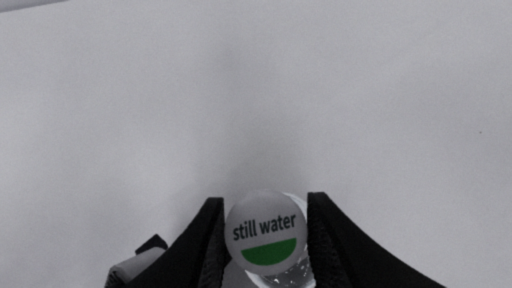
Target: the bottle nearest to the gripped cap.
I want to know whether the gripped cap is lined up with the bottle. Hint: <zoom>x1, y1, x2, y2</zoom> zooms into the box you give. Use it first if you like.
<zoom>180, 128, 340, 288</zoom>
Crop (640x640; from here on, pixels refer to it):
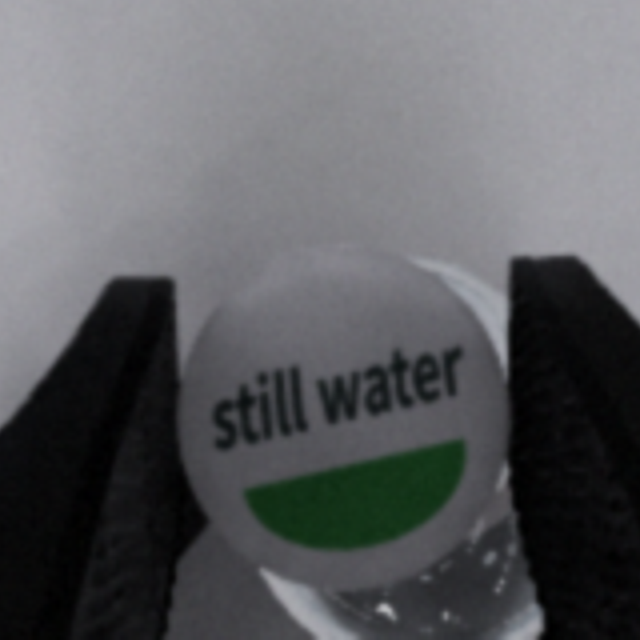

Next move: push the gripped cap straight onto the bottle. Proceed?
No. Tilt the gripped cap's upper end 5 degrees to the left and 16 degrees toward the top of the picture, pivoting on its bottom. Shift the gripped cap 7 mm to the right and 4 mm toward the top of the picture. Then push it straight on.
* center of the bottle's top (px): (408, 371)
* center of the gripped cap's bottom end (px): (340, 402)

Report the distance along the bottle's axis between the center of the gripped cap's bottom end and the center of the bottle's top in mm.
Unclear from nearly end-on: probably 0 to 11 mm. A look from the side would settle it.
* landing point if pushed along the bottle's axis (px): (344, 412)
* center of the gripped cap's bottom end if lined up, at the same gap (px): (407, 360)
